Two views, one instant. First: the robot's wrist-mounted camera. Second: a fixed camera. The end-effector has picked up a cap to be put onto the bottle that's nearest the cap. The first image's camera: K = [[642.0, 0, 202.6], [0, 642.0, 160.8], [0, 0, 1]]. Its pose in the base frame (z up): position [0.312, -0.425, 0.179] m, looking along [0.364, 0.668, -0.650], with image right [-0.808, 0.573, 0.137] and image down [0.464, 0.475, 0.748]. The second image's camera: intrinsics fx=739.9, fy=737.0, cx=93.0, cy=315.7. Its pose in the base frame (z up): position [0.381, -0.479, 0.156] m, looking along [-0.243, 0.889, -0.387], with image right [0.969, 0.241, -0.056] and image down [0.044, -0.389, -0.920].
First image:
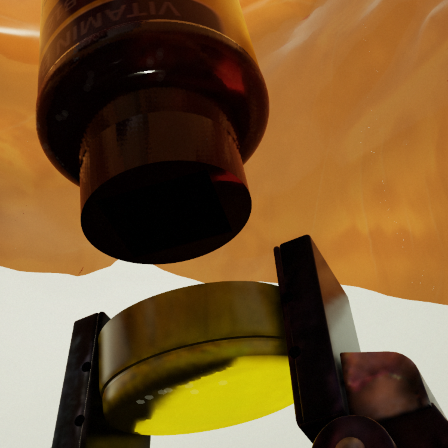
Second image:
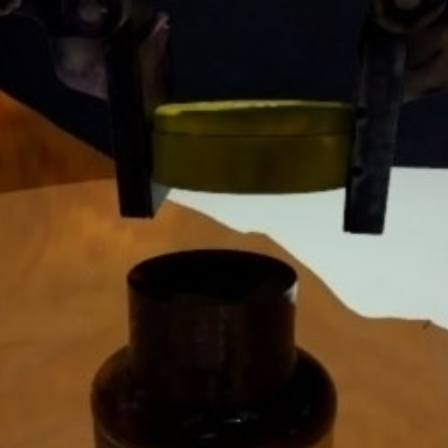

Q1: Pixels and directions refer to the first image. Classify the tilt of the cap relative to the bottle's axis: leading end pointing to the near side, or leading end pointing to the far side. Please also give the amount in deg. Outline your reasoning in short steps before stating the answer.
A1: If it were straight, the cap would be seen about 64° from end-on
It's seen about 69° from end-on
Its tail end leans 69 - 64 = 5° to the far side, so its leading end points to the near side
So: Near side, 5°
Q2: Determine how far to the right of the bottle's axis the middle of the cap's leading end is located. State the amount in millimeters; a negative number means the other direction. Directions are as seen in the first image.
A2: 3.4
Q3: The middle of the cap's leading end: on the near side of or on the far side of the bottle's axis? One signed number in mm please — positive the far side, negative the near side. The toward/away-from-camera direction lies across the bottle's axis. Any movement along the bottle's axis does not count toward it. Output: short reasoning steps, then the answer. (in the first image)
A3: The first image: leading end at (200,328), bottle at (167,217)
The second image: leading end at (251,179), bottle at (210,274)
Let g be the gap along the axis, d the offset away from the first image's camera, and s the offset to the right in the first image
s ≈ 3.4 mm
In the first image it looks 22.2 mm out along the axis: 0.81 g + 0.59 d - 0.01 s = 22.2
In the second image it looks 8.0 mm across the axis (right is positive): 0.62 d - 0.79 s = 8.0
Solving: g = 14.9 mm, d = 17.2 mm
So: 17.2
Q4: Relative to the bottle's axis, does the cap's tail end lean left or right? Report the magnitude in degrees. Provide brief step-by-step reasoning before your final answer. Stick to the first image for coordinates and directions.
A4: Leading end at (200,328)
10 mm back along its center line: (209,378)
If it were straight, that would be at (207,377)
The difference has a component of 1.7 px right
At about 5.38 px/mm, that's 1.7 / 5.38 = 0.3 mm
Its tail end leans asin(0.3 / 10) = 2° that way, so its leading end points left
So: Right, 2°
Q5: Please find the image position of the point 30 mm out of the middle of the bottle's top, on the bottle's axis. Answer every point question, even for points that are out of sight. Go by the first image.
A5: (186,369)
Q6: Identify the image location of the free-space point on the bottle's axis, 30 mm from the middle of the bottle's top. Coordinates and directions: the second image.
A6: (211,116)
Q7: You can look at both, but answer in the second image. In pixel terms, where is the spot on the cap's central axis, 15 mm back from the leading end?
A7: (254,103)
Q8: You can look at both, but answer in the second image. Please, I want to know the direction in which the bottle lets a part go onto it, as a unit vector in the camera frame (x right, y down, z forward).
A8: [0.06, 0.92, 0.39]
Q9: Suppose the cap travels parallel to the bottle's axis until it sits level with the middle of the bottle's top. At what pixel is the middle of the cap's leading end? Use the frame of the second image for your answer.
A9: (249,249)
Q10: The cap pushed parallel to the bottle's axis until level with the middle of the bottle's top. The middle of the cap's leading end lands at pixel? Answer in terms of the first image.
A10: (191,263)
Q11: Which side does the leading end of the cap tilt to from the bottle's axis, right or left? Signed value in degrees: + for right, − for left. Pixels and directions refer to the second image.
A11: -1
